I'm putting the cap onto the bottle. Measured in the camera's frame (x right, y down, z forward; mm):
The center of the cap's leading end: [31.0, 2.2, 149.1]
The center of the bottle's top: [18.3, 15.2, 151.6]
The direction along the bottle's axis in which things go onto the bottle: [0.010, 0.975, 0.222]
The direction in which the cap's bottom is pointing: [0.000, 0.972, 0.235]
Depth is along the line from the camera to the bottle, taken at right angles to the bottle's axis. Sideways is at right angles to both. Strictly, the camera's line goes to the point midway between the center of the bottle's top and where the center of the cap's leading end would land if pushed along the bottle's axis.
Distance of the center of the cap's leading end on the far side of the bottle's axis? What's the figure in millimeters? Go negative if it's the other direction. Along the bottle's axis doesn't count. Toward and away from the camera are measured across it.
3
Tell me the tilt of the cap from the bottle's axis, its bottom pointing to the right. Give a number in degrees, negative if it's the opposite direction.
-1
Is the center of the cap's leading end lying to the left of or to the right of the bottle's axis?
Right
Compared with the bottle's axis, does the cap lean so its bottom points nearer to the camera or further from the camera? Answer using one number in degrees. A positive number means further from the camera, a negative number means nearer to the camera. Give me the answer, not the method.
1
